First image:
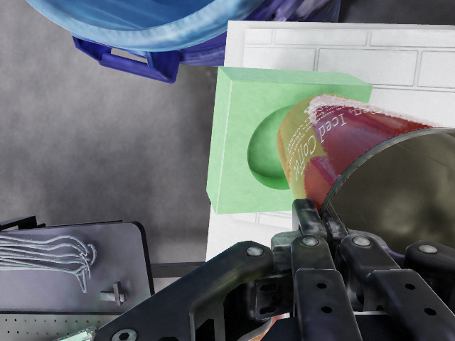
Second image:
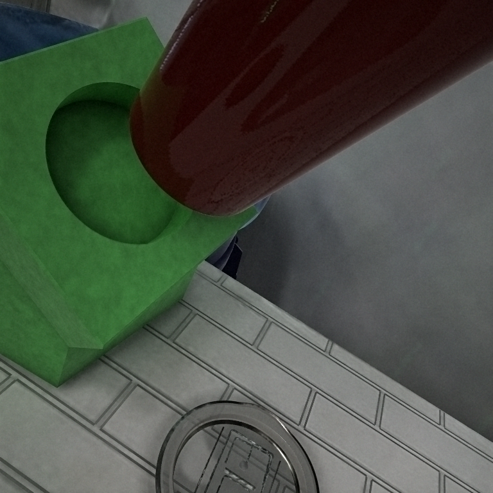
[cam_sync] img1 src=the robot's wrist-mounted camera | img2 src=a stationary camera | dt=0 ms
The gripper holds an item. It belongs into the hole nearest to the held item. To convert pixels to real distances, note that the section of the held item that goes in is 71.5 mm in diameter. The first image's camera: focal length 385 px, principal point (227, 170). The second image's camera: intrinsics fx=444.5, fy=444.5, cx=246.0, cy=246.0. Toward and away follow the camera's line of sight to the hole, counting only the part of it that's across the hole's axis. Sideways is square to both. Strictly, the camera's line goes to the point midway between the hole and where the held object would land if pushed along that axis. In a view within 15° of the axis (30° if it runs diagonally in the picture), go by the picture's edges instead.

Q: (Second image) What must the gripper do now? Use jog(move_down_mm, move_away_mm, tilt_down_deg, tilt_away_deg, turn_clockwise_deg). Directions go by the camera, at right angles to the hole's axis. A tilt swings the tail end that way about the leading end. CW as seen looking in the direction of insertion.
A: jog(-9.8, -19.0, 12, -8, 0)
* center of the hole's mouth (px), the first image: (292, 149)
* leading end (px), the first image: (322, 139)
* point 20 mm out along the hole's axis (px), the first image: (302, 160)
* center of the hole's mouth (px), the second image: (132, 162)
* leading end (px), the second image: (198, 149)
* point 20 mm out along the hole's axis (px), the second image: (153, 149)
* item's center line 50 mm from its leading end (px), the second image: (269, 79)
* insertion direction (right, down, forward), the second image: [-0.65, 0.15, 0.75]
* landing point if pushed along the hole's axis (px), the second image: (171, 164)
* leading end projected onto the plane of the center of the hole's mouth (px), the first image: (308, 127)
